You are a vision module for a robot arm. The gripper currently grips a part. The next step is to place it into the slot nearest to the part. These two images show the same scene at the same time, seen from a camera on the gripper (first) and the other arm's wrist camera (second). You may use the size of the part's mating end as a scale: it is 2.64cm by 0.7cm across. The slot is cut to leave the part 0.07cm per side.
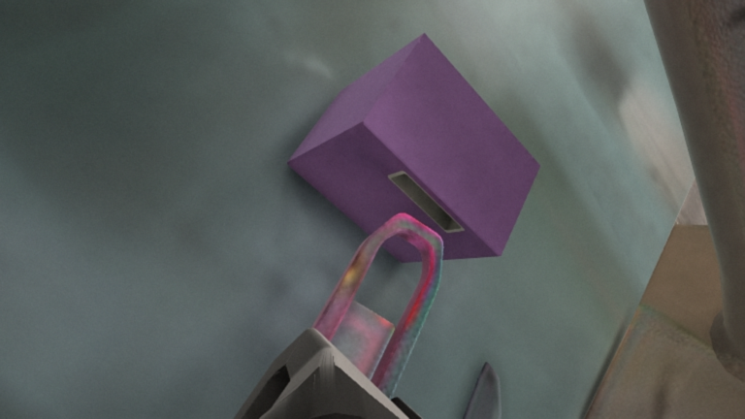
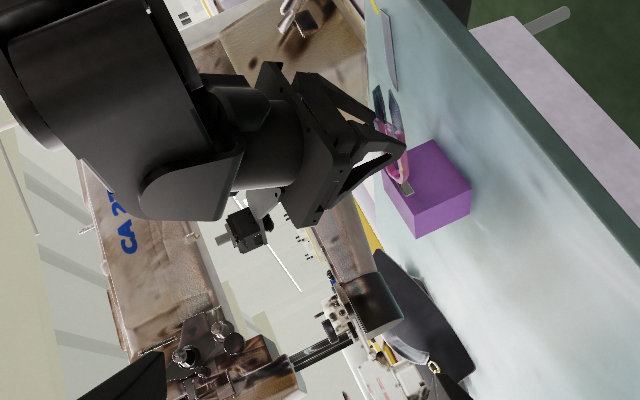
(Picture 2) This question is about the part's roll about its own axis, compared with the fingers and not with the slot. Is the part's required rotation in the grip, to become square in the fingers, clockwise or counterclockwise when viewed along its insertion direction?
Clockwise
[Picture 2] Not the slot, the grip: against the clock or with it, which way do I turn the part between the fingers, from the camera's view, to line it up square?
with
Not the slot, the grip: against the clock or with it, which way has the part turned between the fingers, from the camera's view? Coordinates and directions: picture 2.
against
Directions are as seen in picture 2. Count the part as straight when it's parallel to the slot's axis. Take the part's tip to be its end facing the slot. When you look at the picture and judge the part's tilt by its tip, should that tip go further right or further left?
The tip should go further left.
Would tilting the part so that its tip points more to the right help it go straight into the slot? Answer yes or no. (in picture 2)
no
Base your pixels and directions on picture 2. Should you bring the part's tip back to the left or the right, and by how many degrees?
The left, 1.6°
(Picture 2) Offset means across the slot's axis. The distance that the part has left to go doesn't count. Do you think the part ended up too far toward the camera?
Yes
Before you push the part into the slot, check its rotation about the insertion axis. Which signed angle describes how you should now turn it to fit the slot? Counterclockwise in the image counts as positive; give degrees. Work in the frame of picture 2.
-16.5°
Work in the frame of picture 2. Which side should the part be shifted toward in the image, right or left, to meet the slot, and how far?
Right, 3.3 mm
